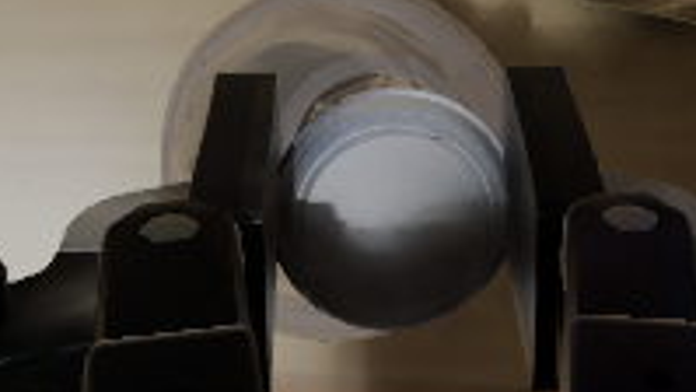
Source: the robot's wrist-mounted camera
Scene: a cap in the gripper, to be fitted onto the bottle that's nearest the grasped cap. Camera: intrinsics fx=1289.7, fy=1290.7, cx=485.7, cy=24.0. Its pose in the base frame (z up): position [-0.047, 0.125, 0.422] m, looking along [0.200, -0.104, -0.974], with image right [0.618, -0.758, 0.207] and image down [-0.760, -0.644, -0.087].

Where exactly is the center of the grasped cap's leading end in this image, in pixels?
(394, 204)
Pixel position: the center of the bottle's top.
(381, 160)
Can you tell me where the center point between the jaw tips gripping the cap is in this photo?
(392, 142)
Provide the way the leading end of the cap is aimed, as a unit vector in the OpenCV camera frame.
[-0.10, 0.00, 0.99]
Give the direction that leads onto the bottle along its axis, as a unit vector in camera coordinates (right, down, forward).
[-0.21, 0.09, 0.97]
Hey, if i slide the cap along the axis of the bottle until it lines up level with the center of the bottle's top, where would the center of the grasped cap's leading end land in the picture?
(364, 193)
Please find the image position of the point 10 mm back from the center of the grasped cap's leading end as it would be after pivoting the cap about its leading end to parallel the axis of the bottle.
(406, 208)
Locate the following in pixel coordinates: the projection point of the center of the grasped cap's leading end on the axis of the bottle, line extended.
(413, 164)
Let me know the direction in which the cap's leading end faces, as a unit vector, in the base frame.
[0.14, -0.02, -0.99]
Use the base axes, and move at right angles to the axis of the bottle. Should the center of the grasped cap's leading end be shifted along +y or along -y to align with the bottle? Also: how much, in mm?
+y, 1 mm
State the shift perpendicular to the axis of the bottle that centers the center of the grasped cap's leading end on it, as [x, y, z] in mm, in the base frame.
[5.2, 1.2, 0.0]
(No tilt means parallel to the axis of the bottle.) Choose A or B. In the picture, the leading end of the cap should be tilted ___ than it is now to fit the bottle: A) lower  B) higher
A
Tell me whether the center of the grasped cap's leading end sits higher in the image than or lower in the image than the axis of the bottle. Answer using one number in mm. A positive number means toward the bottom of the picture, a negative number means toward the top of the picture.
5
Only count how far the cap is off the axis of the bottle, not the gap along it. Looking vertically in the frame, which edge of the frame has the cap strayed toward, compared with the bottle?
The bottom edge
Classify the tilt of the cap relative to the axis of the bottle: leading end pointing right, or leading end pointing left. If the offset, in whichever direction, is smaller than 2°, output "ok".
Right
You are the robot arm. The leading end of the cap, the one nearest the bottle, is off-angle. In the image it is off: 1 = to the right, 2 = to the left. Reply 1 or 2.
1
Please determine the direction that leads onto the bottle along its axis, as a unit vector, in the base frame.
[0.00, 0.00, -1.00]
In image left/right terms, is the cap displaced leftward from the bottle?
Yes
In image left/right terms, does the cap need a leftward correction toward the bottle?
No
